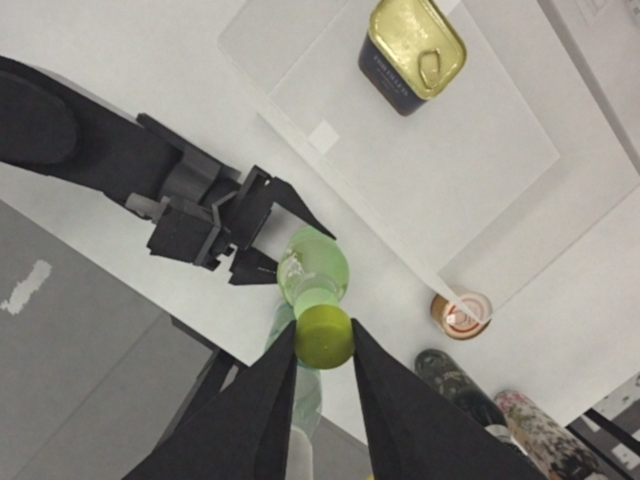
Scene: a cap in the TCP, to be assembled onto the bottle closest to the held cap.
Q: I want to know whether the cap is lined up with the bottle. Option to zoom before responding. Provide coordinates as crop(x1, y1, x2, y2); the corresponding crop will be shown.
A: crop(250, 260, 370, 380)
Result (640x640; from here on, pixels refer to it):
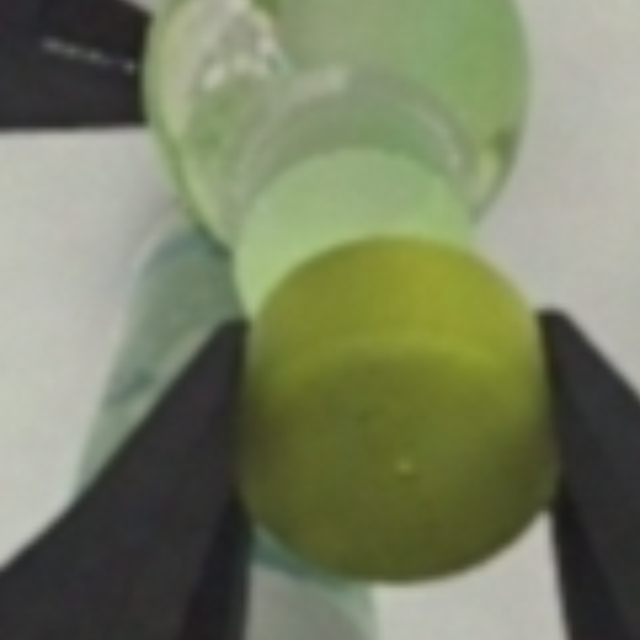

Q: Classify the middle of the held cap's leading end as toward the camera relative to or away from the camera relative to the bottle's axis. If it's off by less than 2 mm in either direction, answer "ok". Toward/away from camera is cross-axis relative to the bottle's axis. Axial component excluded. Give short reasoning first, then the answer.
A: Leading end at [394, 358], bottle at [357, 262]
Gap along the axis ≈ 5.6 mm
Pushed straight on, it lands at [389, 324]
Its miss has a component of 66.6 px away from the camera
Scale that way ≈ 8.44 px/mm
Offset = 66.6 / 8.44 = 7.9 mm
Answer: Away

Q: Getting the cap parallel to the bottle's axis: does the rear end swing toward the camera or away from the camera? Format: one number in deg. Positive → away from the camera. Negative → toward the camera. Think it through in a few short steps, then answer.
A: Leading end at [394, 358]
10 mm back along its center line: [395, 441]
If it were straight, that would be at [404, 428]
The difference has a component of 12.7 px away from the camera
At about 9.45 px/mm, that's 12.7 / 9.45 = 1.3 mm
Its rear end leans asin(1.3 / 10) = 7° that way, so its leading end points toward the camera
Answer: -7

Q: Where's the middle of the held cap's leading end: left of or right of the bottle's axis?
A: Right

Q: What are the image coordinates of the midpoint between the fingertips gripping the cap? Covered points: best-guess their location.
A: [394, 361]

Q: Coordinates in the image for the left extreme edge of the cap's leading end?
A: [248, 369]

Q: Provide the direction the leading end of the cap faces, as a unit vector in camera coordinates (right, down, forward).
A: [0.01, -0.33, 0.95]

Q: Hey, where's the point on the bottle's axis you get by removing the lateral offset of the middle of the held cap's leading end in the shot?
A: [360, 293]
